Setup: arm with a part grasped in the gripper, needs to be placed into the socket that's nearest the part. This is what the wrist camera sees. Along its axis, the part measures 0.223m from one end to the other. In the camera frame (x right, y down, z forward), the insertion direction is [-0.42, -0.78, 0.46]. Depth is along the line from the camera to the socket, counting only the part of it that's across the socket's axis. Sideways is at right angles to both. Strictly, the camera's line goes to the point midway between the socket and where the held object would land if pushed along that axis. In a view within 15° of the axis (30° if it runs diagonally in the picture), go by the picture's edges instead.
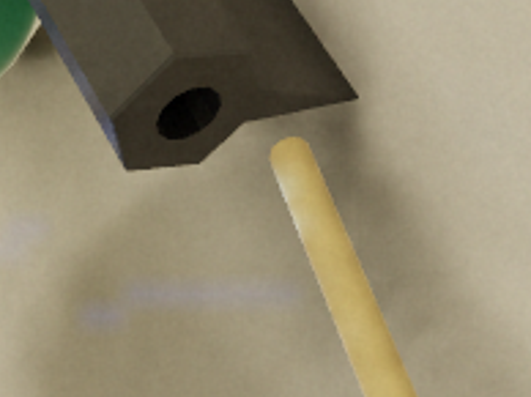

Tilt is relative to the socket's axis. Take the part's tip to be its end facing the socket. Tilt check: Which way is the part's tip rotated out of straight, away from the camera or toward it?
The tip is rotated 15° away from the camera.

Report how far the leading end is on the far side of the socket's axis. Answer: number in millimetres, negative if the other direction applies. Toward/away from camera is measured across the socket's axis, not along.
+5.9

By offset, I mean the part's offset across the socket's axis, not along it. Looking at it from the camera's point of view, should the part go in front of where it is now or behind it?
front
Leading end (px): (288, 151)
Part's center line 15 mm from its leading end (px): (326, 243)
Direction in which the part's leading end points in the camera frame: [-0.21, -0.73, 0.65]
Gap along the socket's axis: 7.1 mm
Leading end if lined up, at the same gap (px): (217, 161)
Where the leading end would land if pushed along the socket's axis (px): (258, 105)
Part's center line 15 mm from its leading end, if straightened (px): (354, 253)
